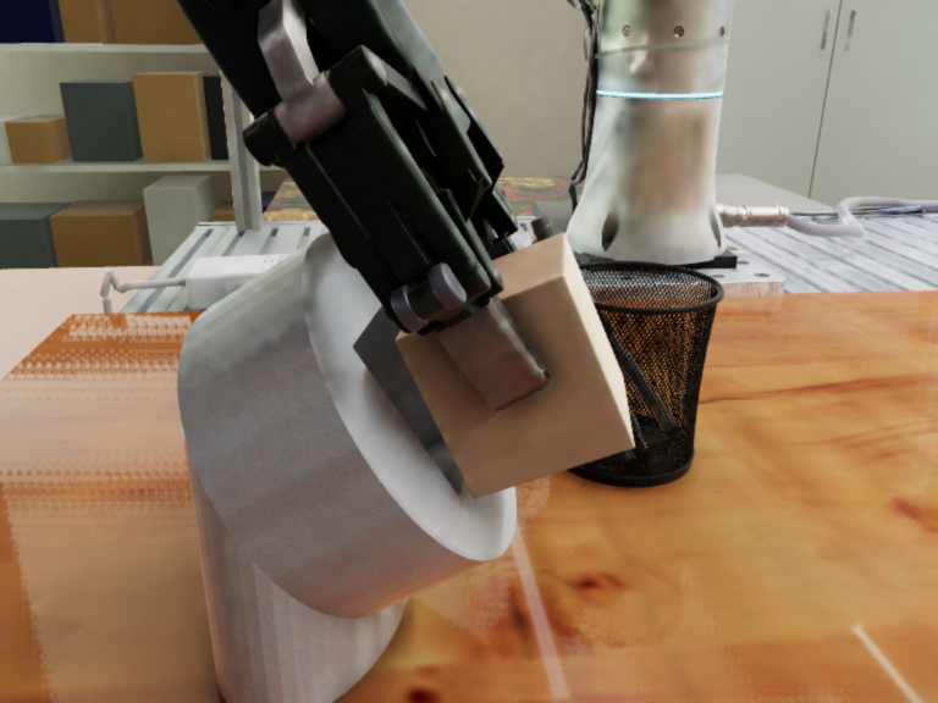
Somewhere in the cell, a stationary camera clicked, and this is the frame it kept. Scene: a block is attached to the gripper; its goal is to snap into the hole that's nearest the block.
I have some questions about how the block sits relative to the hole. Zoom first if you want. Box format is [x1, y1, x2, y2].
[260, 250, 630, 620]
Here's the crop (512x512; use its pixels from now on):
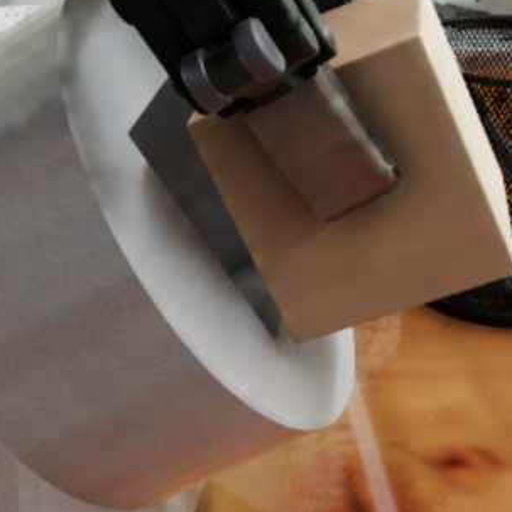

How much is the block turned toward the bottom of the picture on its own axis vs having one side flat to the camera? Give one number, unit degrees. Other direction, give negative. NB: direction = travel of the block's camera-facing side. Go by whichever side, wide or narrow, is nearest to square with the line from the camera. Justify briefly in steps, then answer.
Across its leading end, its midline runs from (207, 84) to (306, 288)
Square to the camera, that would run from (217, 77) to (299, 303)
So it's rolled about 20° toward the bottom of the picture
Answer: 20

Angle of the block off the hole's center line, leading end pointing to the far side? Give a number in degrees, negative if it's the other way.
-3

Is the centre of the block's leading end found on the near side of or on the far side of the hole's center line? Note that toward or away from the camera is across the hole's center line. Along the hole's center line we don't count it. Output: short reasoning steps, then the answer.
Leading end at (258, 190), hole at (225, 190)
Gap along the axis ≈ 9.7 mm
Pushed straight in, it lands at (228, 206)
Its miss has a component of 5.0 px to the near side
Scale that way ≈ 1.38 px/mm
Offset = 5.0 / 1.38 = 3.6 mm
Answer: near side

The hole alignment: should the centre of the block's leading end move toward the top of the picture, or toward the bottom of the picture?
up

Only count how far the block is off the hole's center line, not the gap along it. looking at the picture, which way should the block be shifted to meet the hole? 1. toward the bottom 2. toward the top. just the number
2

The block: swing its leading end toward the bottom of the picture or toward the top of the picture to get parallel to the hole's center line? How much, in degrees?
down, 8°
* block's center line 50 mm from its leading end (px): (435, 125)
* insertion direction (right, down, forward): [-0.83, 0.46, 0.30]
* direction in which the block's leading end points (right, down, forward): [-0.91, 0.34, 0.25]
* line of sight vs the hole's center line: 68°
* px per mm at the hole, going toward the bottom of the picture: 3.7
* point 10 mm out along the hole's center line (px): (255, 174)
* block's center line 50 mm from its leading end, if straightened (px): (422, 100)
